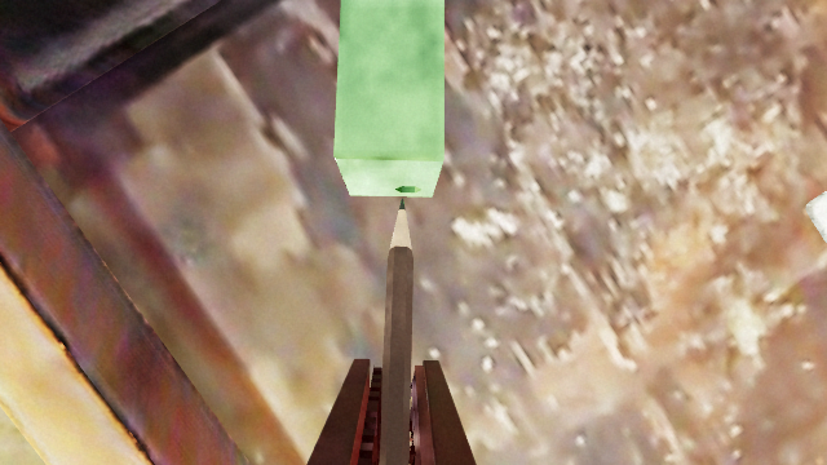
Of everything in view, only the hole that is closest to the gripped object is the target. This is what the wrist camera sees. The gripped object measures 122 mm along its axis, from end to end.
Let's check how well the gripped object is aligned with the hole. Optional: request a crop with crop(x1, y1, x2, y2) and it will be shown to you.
crop(330, 150, 460, 280)
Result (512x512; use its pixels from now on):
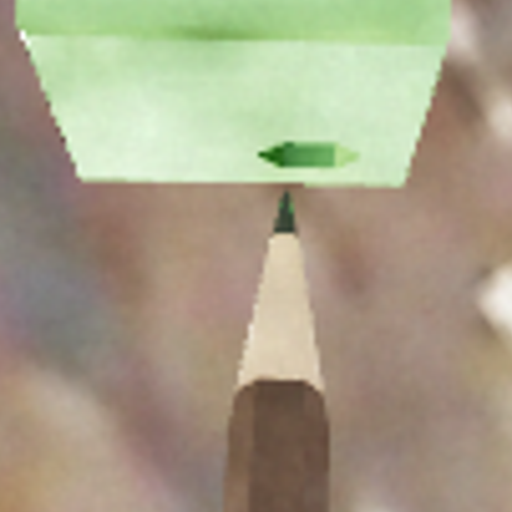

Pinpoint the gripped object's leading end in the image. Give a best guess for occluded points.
(286, 192)

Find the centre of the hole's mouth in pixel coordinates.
(309, 156)

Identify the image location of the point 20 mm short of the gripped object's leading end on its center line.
(278, 444)

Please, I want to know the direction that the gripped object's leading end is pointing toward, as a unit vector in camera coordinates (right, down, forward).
[0.02, -0.92, 0.40]

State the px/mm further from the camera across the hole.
3.6

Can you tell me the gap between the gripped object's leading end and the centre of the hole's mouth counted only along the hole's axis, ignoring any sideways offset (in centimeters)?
0.33 cm

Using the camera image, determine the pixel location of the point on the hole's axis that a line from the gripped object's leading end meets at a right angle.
(309, 198)

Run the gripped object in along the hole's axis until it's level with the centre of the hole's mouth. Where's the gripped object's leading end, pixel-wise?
(287, 149)

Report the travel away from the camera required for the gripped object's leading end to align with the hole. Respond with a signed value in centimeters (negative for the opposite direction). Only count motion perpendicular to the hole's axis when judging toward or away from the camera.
0.18

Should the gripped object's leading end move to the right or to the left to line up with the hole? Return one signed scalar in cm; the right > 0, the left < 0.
0.17

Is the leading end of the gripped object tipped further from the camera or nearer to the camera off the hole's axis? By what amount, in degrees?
Further, 13°

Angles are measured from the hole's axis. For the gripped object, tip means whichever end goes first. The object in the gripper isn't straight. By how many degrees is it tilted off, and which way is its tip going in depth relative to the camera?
13°, tip away from the camera

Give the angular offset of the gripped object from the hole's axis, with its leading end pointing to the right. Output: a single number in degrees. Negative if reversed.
1

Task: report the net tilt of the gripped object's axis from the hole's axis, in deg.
13°
